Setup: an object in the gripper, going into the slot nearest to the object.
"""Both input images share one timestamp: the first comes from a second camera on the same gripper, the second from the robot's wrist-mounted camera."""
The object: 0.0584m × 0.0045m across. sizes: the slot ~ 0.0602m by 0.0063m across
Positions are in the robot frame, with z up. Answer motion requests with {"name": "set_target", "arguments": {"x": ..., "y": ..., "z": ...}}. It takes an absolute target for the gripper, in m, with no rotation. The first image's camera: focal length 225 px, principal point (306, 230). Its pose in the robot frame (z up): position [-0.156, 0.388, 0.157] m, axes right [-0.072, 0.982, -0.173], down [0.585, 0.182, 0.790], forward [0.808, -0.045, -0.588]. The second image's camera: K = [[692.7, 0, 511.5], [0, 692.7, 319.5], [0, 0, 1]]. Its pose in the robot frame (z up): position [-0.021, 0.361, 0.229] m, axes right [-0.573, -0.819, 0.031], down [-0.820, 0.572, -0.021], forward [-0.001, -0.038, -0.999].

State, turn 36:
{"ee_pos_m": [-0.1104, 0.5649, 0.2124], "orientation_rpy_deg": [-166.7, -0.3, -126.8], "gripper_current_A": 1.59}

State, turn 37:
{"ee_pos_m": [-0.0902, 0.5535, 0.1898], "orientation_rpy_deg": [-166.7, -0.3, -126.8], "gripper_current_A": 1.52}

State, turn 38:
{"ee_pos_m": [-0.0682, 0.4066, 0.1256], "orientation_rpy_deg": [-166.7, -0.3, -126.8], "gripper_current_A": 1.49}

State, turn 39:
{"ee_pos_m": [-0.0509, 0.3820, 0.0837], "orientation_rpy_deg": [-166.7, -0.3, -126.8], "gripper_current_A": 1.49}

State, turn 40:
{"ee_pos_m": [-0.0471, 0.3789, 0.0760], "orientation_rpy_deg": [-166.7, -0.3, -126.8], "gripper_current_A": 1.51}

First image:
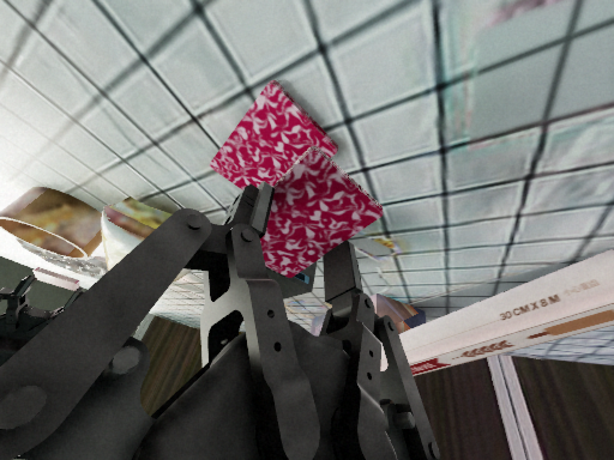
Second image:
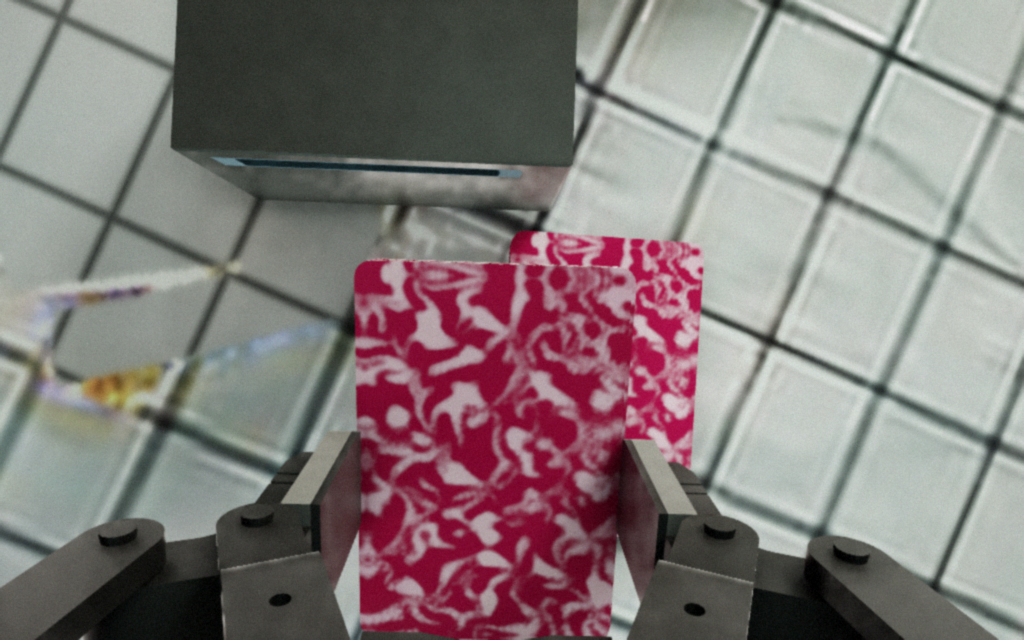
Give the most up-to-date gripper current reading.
1.51 A
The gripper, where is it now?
[-0.0471, 0.3789, 0.0760]
